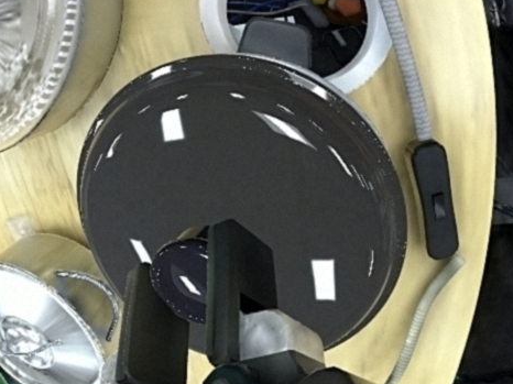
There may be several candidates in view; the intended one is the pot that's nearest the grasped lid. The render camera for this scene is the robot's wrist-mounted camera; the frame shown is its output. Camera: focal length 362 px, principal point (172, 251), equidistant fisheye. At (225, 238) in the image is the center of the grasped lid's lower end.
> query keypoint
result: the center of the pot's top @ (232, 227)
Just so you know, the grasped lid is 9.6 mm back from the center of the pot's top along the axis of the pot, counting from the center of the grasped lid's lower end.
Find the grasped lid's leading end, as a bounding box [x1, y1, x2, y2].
[79, 54, 406, 359]
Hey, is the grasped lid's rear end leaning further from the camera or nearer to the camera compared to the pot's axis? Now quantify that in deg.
6° further
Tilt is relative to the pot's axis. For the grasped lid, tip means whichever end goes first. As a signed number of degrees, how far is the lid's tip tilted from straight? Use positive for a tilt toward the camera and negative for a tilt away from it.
+6°
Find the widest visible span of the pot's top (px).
323
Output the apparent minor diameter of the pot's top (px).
293
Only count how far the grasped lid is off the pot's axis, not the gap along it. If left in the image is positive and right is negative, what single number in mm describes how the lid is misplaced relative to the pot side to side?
+1.0 mm
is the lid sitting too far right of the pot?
no
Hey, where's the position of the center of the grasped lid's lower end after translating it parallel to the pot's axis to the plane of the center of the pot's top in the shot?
(229, 226)
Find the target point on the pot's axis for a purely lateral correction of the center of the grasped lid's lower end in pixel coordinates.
(227, 238)
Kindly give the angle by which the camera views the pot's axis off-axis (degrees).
27
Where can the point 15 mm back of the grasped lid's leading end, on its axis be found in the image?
(210, 262)
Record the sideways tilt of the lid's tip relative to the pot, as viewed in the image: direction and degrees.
Right, 4°
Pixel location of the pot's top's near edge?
(296, 62)
